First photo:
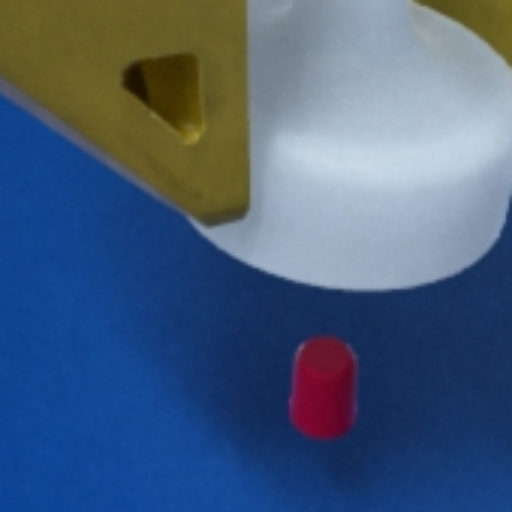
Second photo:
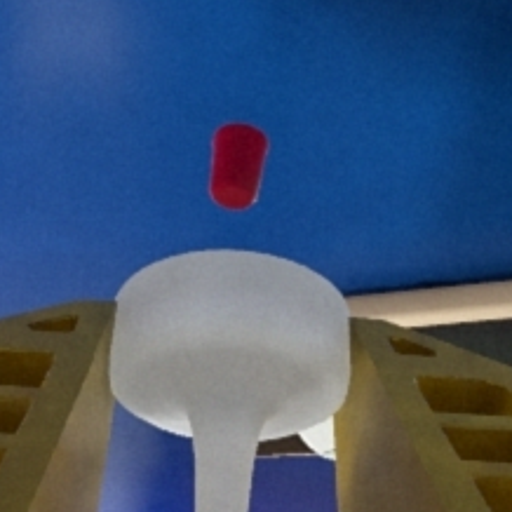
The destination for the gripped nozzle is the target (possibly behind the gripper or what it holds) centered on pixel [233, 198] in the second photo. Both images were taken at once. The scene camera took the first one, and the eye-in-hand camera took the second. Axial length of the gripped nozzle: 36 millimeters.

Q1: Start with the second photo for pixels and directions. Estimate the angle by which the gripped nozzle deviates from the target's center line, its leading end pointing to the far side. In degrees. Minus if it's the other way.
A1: 5
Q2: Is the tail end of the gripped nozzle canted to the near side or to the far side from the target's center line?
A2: Near side
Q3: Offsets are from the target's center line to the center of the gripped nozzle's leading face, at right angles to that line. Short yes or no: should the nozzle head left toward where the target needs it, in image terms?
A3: Yes
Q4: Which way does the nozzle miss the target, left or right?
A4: right
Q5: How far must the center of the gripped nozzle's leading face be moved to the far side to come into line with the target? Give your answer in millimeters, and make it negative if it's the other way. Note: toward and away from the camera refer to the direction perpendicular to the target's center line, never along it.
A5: 2
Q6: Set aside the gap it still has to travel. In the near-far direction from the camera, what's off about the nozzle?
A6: It's too near the camera.
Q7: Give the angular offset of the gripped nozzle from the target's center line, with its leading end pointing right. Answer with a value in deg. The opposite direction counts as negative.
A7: -4
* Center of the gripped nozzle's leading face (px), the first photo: [342, 184]
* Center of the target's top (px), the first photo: [326, 354]
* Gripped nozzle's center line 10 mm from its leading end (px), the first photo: [349, 78]
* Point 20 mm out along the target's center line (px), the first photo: [335, 210]
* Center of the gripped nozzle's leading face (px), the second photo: [232, 319]
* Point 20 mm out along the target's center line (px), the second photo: [216, 318]
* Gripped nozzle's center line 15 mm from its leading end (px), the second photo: [226, 417]
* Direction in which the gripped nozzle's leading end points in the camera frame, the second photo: [0.03, -0.86, 0.51]
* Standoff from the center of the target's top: 21 mm
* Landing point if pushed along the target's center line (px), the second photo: [248, 192]
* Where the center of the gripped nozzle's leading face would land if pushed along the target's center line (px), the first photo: [332, 337]
